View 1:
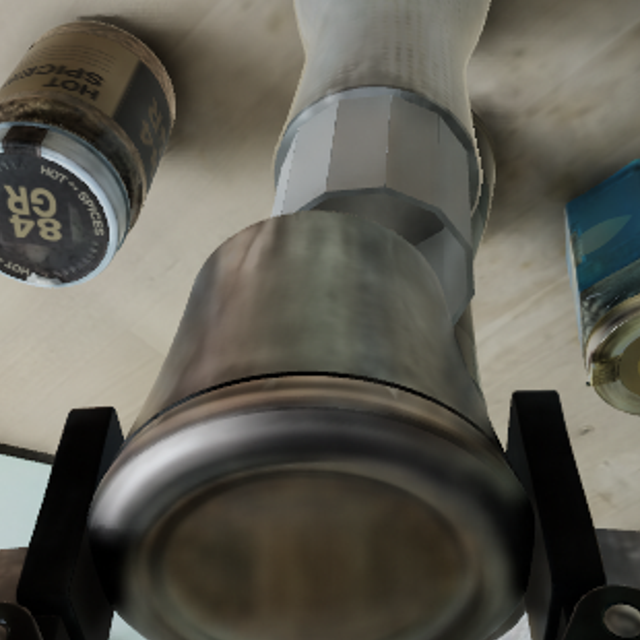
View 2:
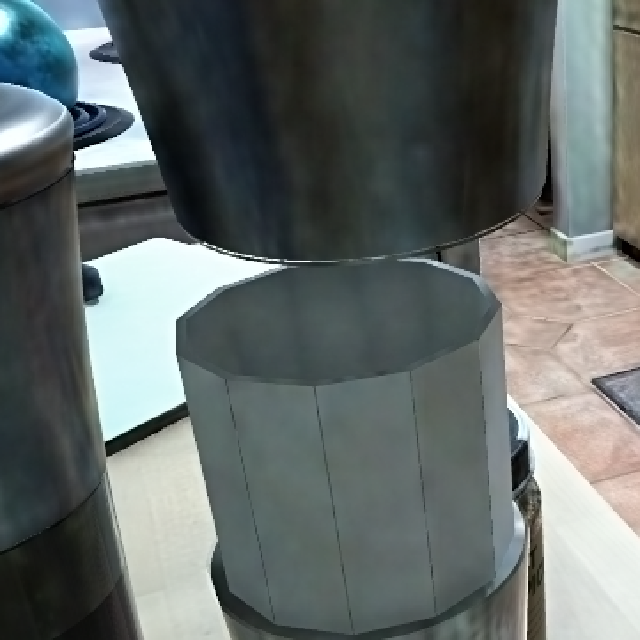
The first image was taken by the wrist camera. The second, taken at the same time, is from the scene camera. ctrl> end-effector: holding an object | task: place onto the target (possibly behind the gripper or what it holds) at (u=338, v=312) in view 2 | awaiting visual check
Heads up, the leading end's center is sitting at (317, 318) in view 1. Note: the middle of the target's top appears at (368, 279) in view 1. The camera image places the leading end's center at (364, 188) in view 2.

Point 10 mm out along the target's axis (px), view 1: (365, 310)
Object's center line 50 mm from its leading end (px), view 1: (313, 520)
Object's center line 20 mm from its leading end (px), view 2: (342, 32)
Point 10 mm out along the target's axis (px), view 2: (328, 240)
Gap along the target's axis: 14.1 mm
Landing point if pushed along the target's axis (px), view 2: (376, 288)
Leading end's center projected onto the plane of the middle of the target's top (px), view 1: (323, 274)
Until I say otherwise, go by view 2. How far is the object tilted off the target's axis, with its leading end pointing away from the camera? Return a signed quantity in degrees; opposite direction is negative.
4
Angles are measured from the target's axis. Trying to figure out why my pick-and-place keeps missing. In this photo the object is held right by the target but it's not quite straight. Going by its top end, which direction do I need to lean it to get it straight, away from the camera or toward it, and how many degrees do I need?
Away from the camera, 4°
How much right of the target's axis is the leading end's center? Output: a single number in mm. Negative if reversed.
5.4
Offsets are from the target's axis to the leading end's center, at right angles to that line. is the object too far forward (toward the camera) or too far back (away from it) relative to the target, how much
too far back, 7.2 mm
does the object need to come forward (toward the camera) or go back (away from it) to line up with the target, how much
forward, 7.2 mm
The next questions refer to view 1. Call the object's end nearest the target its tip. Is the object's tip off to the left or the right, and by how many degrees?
The left, 4°
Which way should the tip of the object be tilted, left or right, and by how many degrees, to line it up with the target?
Right, 4 degrees
